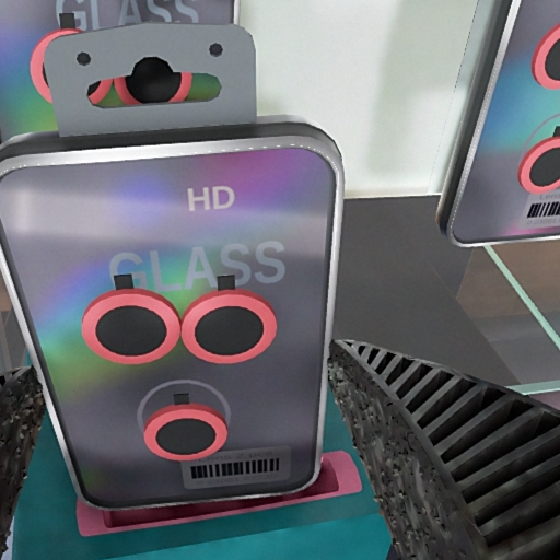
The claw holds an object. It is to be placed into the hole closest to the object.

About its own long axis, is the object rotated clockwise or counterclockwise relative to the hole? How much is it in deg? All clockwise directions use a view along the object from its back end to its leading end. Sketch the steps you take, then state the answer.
Across its leading end, its midline runs from [100, 498] to [299, 479]
Matched to the hole, that would run from [100, 509] to [297, 469]
So it's rolled about 7° clockwise
Answer: 7 degrees clockwise
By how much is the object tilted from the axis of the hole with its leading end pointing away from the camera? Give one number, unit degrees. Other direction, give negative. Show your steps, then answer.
Leading end at [200, 489]
50 mm back along its center line: [183, 339]
If it were straight, that would be at [204, 332]
The difference has a component of 7.0 px closer to the camera
At about 3.65 px/mm, that's 7.0 / 3.65 = 1.9 mm
Its back end leans asin(1.9 / 50) = 2° that way, so its leading end points farther from the camera
Answer: 2
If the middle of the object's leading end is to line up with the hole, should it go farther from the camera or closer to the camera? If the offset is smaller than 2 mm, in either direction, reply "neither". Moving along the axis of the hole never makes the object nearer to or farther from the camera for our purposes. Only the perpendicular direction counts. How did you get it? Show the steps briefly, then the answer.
Leading end at [200, 489], hole at [222, 491]
Gap along the axis ≈ 2.6 mm
Pushed straight in, it lands at [200, 495]
Its miss has a component of 4.7 px closer to the camera
Scale that way ≈ 3.68 px/mm
Offset = 4.7 / 3.68 = 1.3 mm
Answer: neither
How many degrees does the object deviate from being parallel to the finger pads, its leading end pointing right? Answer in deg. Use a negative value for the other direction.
0
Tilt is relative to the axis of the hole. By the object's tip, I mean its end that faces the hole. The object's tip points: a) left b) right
b
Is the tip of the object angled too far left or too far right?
Too far right
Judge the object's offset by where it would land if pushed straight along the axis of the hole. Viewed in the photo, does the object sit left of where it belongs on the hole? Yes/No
Yes
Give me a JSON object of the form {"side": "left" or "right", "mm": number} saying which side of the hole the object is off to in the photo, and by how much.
{"side": "left", "mm": 5.2}
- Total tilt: 5 degrees
